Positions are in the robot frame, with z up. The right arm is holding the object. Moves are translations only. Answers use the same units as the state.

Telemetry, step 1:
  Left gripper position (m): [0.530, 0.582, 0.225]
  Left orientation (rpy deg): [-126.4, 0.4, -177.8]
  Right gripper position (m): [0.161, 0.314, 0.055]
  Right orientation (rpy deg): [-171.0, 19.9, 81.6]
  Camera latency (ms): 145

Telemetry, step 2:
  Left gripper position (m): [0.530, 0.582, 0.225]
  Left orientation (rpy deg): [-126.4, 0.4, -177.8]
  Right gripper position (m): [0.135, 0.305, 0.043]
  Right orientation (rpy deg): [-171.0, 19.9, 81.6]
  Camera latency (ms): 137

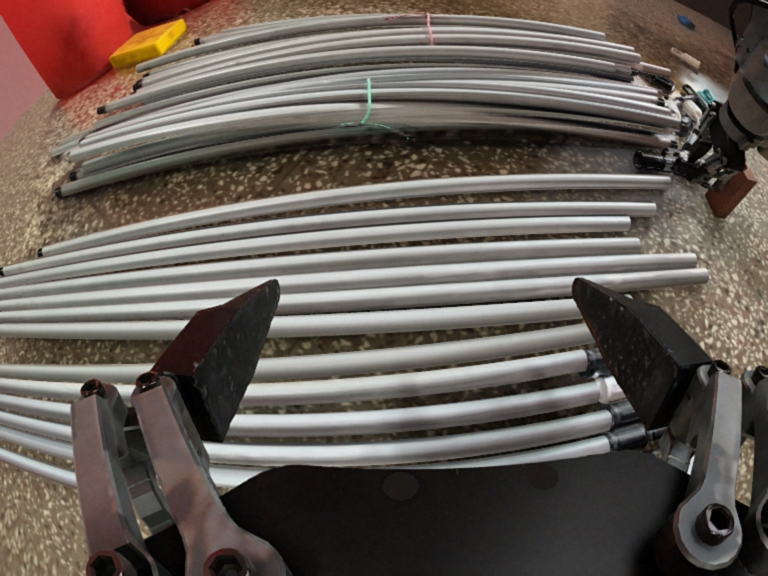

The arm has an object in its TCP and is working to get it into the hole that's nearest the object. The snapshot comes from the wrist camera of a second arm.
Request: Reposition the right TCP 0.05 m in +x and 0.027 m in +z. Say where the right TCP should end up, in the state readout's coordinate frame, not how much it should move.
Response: [0.185, 0.305, 0.070]
